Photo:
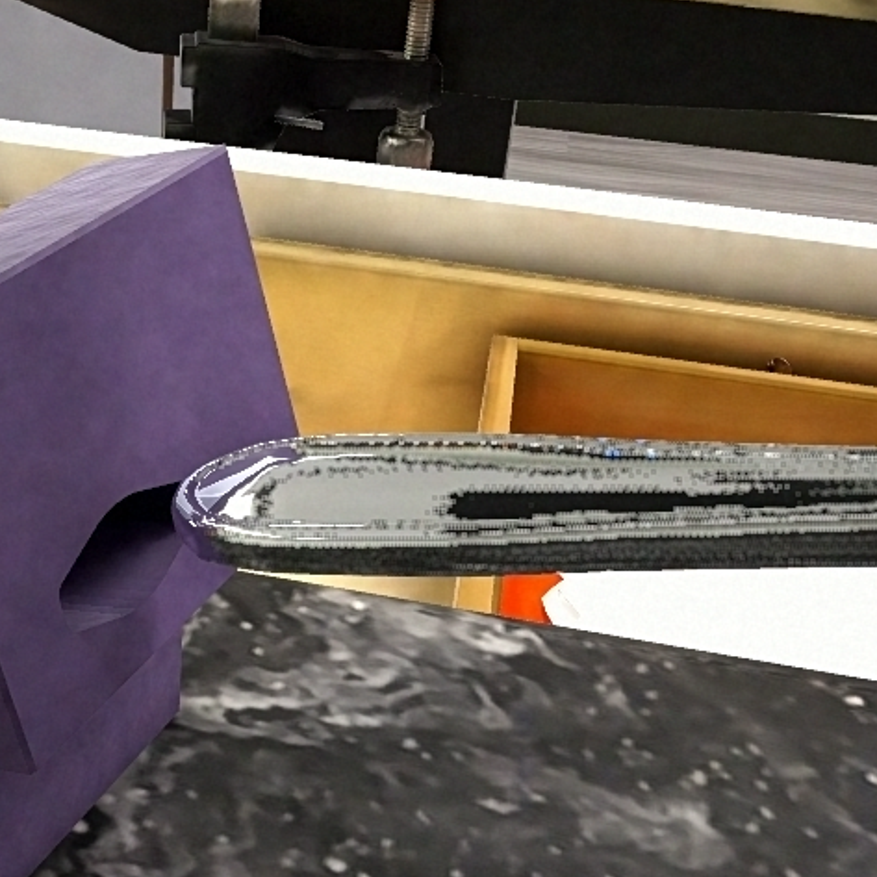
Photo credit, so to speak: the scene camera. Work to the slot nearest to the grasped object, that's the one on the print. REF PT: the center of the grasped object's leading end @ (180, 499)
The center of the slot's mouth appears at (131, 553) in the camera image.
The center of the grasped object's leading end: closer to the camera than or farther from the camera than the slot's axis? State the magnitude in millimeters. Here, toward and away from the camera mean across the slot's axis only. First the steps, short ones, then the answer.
Leading end at (180, 499), slot at (131, 553)
Gap along the axis ≈ 6.9 mm
Pushed straight in, it lands at (122, 497)
Its miss has a component of 11.5 px closer to the camera
Scale that way ≈ 6.4 px/mm
Offset = 11.5 / 6.4 = 1.8 mm
=> 1.8 mm closer
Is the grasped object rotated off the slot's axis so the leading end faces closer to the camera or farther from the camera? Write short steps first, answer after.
If it were straight, the grasped object would be seen about 54° from end-on
It's seen about 63° from end-on
Its rear end leans 63 - 54 = 9° farther from the camera, so its leading end points closer to the camera
=> Closer
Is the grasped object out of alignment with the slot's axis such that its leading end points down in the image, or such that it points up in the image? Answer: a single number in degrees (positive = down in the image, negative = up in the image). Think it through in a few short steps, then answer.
Leading end at (180, 499)
50 mm back along its center line: (750, 493)
If it were straight, that would be at (731, 516)
The difference has a component of 27.1 px up in the image
At about 13.22 px/mm, that's 27.1 / 13.22 = 2.0 mm
Its rear end leans asin(2.0 / 50) = 2° that way, so its leading end points down in the image
=> 2
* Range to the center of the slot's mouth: 14.4 cm
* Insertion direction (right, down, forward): [-0.82, 0.01, 0.58]
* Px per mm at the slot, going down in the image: 10.4
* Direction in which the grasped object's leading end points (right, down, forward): [-0.89, 0.04, 0.45]
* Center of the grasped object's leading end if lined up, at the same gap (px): (189, 556)
